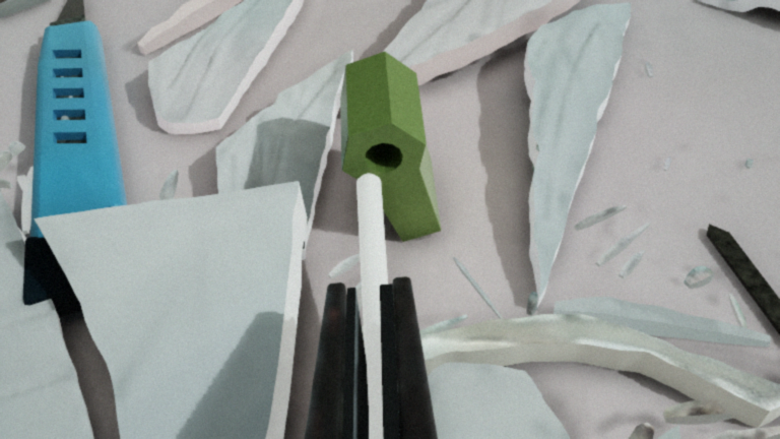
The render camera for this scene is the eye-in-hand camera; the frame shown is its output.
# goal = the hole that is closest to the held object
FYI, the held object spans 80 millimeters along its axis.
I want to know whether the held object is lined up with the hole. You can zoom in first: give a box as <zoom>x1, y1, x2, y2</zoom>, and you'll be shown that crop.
<zoom>260, 130, 440, 310</zoom>
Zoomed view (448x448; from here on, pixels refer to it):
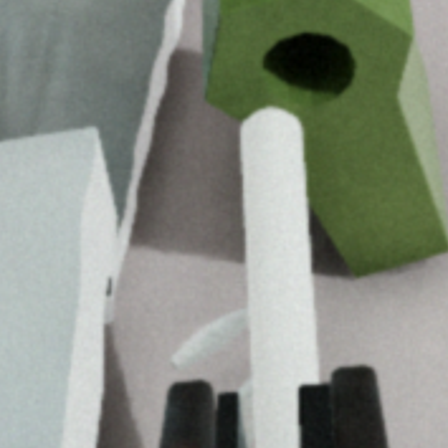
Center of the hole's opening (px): (308, 69)
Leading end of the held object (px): (270, 117)
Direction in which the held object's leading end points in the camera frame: [-0.06, -0.84, 0.53]
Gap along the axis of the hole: 0.6 mm
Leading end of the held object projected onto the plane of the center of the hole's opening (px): (270, 114)
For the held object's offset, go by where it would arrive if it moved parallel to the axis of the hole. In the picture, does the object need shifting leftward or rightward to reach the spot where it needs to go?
It needs shifting rightward.
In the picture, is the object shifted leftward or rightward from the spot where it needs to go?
It's shifted leftward.
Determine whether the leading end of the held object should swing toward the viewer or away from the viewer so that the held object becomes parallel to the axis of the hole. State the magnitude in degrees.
13° away
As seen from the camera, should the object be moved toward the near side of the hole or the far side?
near
